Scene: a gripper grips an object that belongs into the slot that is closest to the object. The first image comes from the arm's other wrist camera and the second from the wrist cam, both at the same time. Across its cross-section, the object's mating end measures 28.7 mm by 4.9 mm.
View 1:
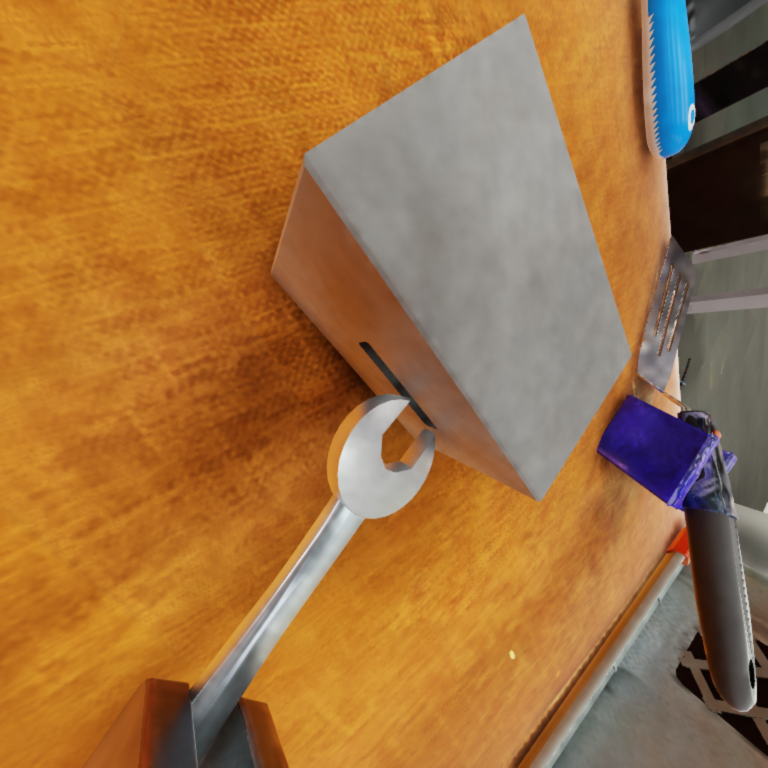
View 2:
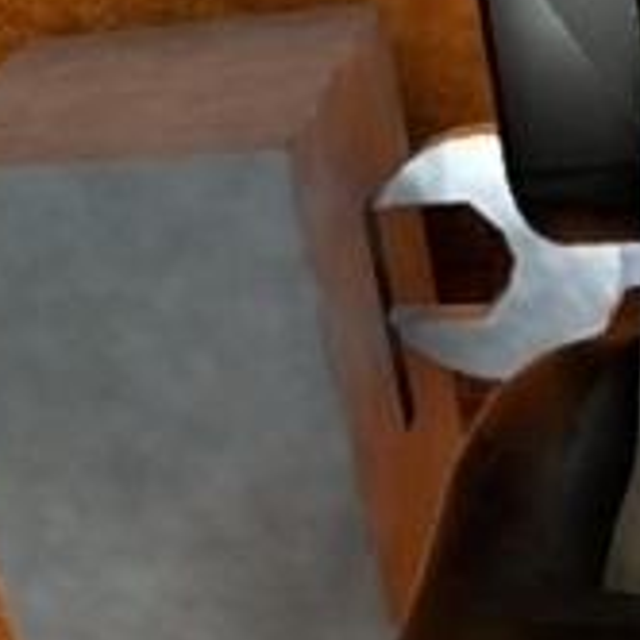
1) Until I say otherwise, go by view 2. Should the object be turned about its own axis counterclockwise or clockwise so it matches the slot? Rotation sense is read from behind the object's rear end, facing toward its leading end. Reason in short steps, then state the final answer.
Across its leading end, its midline runs from (368, 193) to (395, 332)
Matched to the slot, that would run from (365, 197) to (398, 327)
So it's rolled about 9° clockwise
Answer: Counterclockwise
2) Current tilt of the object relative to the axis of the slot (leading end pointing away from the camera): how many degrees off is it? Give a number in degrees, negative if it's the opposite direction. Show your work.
If it were straight, the object would be seen about 76° from end-on
It's seen about 70° from end-on
Its rear end leans 76 - 70 = 6° toward the camera, so its leading end points away from the camera
Answer: 6
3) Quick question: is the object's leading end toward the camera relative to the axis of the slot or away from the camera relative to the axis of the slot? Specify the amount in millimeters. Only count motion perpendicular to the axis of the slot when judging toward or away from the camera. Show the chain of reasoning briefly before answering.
View 2: leading end at (382, 264), slot at (390, 317)
View 1: leading end at (417, 411), slot at (400, 388)
Let g be the gap along the axis, d the offset away from view 2's camera, and s the offset downward in view 2
s ≈ -6.1 mm
In view 2 it looks -0.5 mm out along the axis: 0.97 g + 0.25 d = -0.5
In view 1 it looks 7.2 mm across the axis (right is positive): -0.8 d - 0.59 s = 7.2
Solving: g = 0.6 mm, d = -4.5 mm
Answer: Toward, 4.5 mm
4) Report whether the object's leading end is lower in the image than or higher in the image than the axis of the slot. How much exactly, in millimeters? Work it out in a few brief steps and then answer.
Leading end at (382, 264), slot at (390, 317)
Gap along the axis ≈ 0.7 mm
Pushed straight in, it lands at (376, 264)
Its miss has a component of 53.5 px up in the image
Scale that way ≈ 8.78 px/mm
Offset = 53.5 / 8.78 = 6.1 mm
Answer: Higher, 6.1 mm
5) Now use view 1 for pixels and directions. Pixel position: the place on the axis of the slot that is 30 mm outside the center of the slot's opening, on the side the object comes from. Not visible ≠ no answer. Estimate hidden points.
(309, 487)
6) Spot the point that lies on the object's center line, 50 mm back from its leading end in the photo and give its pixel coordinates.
(273, 614)
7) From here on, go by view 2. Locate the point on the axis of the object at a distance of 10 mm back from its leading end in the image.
(468, 256)
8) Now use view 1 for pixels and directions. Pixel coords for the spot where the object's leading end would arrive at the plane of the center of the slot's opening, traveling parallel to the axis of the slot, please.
(419, 409)
